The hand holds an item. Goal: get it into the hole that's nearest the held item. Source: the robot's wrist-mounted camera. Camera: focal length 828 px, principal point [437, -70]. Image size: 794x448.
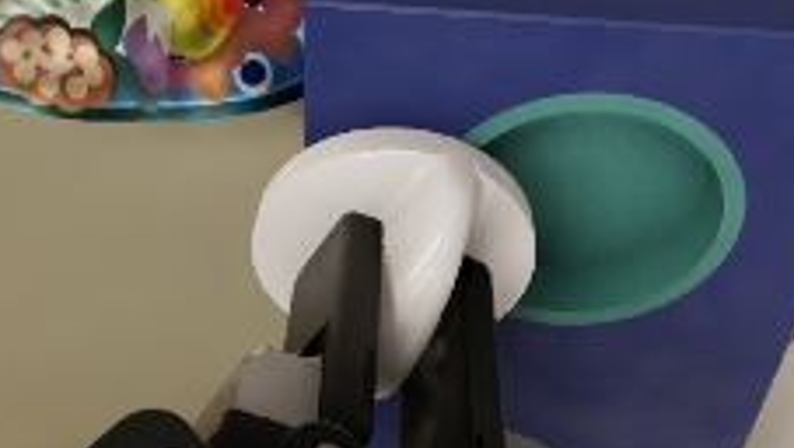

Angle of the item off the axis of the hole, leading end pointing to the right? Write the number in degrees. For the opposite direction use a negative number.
0
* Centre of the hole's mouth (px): [581, 219]
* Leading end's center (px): [395, 233]
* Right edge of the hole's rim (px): [723, 213]
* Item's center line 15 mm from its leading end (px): [390, 304]
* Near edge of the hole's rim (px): [583, 111]
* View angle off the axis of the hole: 48 degrees
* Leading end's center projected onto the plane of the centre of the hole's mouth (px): [395, 225]
